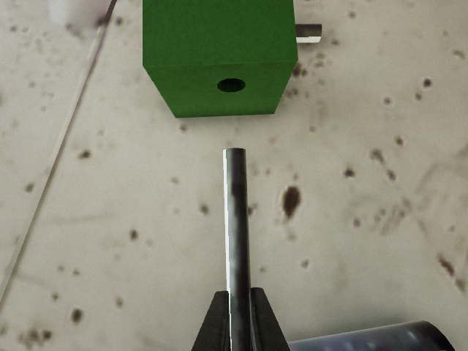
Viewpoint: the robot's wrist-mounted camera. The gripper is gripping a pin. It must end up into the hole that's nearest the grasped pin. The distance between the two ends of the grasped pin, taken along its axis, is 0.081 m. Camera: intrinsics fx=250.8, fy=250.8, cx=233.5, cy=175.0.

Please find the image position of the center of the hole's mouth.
(231, 85)
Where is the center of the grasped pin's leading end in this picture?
(234, 150)
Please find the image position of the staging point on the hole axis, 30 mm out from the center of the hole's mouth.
(234, 157)
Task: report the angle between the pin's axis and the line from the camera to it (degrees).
77°
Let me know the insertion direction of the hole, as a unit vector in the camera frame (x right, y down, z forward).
[-0.05, -0.99, 0.13]
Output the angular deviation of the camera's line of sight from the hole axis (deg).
63°
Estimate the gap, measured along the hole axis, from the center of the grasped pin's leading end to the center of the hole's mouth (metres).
0.0271 m
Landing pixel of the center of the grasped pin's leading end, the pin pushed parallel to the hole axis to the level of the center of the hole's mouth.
(231, 86)
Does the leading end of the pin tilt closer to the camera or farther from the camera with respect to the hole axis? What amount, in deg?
0°
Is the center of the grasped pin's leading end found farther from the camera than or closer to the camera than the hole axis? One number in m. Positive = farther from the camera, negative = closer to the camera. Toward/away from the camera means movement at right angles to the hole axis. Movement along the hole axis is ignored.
0.0006
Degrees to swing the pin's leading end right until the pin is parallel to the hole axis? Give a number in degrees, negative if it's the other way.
-1
